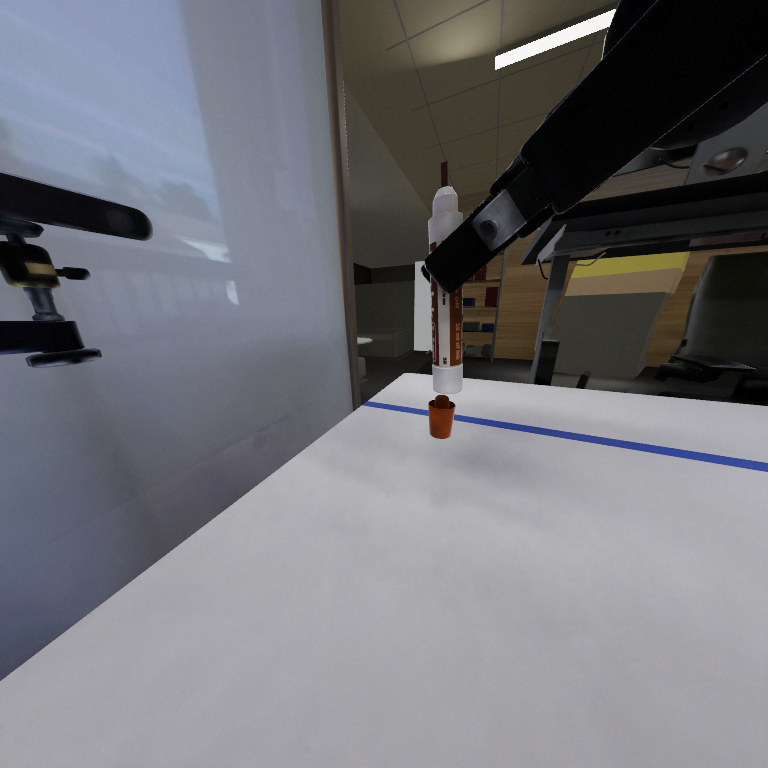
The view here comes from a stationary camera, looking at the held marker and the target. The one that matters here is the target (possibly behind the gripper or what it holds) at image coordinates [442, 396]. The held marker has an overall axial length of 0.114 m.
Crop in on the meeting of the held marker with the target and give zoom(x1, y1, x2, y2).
zoom(390, 330, 490, 430)
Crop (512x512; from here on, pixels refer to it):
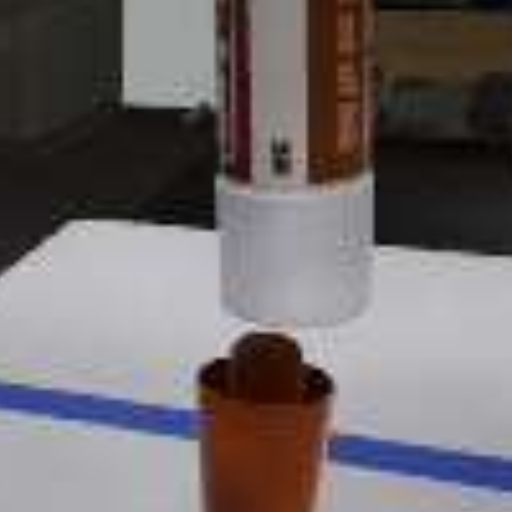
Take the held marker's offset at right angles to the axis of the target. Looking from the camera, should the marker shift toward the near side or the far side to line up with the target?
Far side
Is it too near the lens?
Yes
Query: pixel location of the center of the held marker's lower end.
x=295, y=303
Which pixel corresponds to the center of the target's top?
x=267, y=340
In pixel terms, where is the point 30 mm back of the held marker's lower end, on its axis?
x=291, y=58
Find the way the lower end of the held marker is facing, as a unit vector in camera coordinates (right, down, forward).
[0.10, 0.95, 0.31]
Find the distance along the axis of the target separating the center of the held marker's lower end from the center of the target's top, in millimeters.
7.8 mm
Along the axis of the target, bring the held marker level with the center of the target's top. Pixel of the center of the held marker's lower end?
x=291, y=362
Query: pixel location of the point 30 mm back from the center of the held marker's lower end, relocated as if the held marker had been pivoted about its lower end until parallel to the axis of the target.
x=311, y=57
